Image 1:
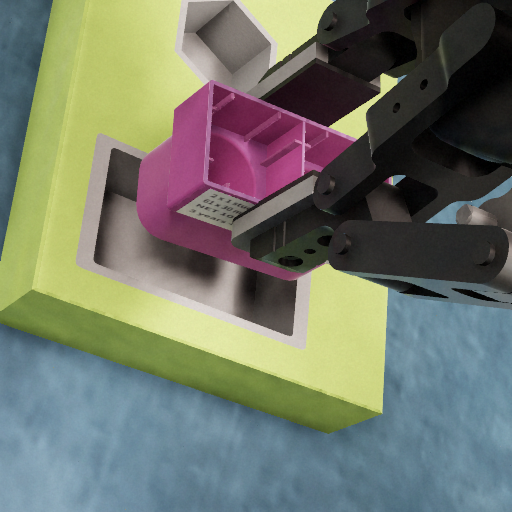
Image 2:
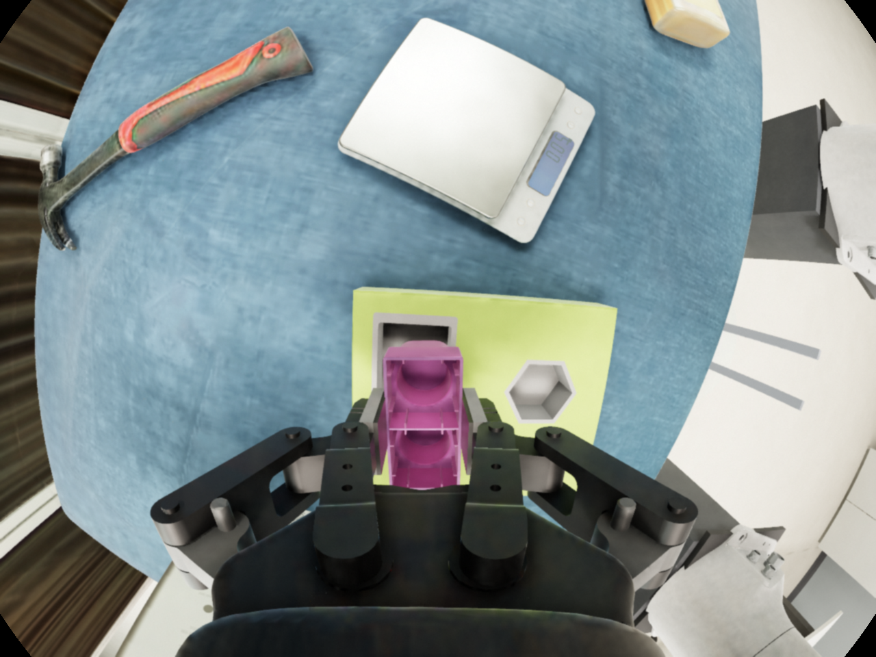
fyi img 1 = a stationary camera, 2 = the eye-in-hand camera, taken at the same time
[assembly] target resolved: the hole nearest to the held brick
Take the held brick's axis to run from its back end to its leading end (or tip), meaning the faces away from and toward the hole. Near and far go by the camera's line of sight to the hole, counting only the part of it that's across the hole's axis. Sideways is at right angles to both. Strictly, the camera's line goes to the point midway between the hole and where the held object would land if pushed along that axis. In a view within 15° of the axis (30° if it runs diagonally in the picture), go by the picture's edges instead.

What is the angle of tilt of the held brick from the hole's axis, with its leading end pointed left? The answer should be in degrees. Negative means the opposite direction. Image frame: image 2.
0
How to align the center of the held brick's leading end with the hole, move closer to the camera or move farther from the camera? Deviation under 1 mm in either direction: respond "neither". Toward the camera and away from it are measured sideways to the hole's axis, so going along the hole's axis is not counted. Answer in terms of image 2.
closer
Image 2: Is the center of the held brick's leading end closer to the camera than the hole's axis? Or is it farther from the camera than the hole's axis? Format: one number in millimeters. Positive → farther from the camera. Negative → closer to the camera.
2
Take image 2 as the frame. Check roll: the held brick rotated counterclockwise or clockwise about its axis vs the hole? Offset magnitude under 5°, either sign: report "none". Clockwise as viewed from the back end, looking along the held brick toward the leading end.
none
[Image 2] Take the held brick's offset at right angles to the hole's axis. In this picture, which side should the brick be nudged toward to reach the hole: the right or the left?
It should be nudged toward the left.
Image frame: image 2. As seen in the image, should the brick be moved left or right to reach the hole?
Left
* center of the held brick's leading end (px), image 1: (225, 217)
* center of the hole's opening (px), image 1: (204, 244)
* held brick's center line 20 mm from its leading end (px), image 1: (265, 191)
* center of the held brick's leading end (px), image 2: (424, 397)
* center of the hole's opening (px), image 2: (411, 388)
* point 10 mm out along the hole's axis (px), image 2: (411, 394)
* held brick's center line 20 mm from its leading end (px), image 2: (424, 412)
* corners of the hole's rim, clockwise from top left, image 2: (378, 322), (451, 326), (442, 446), (376, 442)
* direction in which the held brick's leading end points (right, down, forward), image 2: [-0.03, -0.17, 0.98]
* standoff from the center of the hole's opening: 7 mm
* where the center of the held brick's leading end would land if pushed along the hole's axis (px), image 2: (424, 392)
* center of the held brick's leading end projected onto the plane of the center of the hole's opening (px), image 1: (212, 225)
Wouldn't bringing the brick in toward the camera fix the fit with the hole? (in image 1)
Yes
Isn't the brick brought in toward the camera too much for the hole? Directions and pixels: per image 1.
No
